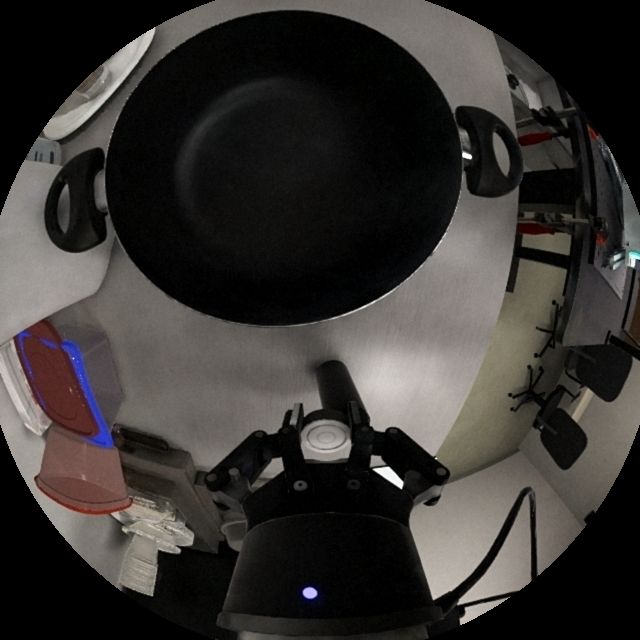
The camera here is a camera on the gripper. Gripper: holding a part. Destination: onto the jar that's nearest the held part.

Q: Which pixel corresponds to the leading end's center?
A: [325, 426]
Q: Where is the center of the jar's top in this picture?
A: [349, 426]
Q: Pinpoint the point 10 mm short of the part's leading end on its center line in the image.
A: [326, 435]
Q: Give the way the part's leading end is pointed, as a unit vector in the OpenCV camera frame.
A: [-0.01, -0.36, 0.93]
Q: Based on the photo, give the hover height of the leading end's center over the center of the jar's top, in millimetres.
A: 9.9
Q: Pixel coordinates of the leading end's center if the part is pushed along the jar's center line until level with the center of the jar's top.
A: [324, 418]
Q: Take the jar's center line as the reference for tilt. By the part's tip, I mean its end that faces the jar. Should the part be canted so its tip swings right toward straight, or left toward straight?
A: Left
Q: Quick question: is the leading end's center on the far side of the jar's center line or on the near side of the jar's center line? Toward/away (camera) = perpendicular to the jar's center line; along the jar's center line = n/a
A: near side
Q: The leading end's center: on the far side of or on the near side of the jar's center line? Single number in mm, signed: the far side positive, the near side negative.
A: -18.8
